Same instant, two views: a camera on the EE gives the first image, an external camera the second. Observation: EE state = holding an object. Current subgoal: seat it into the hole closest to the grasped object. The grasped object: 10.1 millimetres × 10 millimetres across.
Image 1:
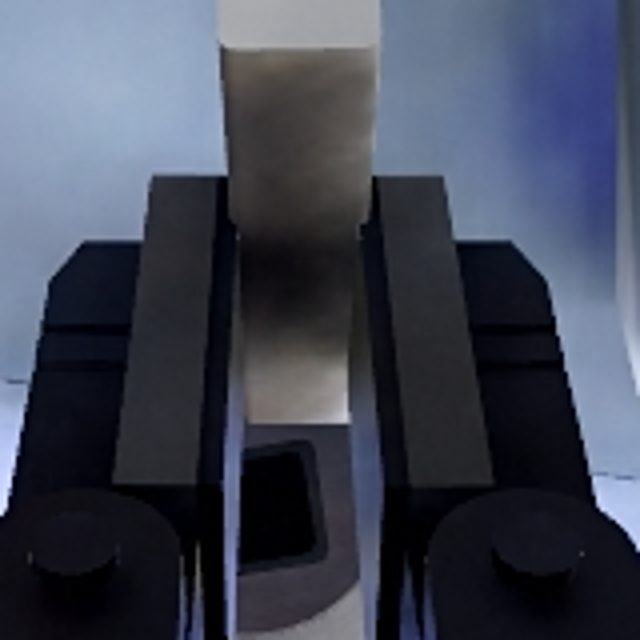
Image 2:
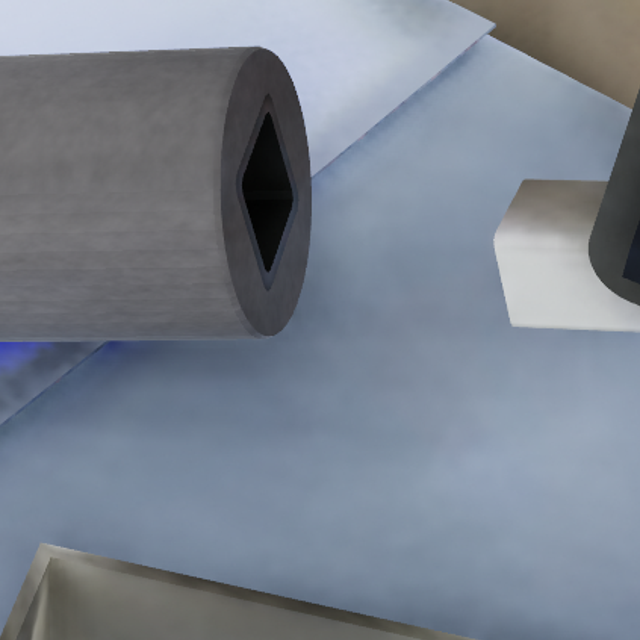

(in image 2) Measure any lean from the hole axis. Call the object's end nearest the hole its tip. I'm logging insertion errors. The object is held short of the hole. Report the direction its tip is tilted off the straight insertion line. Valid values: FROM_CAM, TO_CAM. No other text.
FROM_CAM

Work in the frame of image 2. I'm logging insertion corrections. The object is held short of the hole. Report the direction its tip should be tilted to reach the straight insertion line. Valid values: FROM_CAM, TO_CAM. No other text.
TO_CAM

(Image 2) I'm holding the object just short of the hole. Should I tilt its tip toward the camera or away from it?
Toward the camera.

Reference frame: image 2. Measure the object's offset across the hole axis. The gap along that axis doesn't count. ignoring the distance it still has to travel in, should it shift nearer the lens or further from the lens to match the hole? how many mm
further from the lens, 5.1 mm

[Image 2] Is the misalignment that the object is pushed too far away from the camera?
No

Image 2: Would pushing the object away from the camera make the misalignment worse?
No

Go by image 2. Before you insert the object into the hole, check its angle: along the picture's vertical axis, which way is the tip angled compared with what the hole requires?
Up

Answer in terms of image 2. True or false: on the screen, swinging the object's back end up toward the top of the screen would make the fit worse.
False

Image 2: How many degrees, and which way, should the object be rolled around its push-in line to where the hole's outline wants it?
6.2° counterclockwise.

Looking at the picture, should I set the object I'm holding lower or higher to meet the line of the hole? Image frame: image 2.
higher

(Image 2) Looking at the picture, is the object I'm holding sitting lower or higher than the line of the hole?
lower
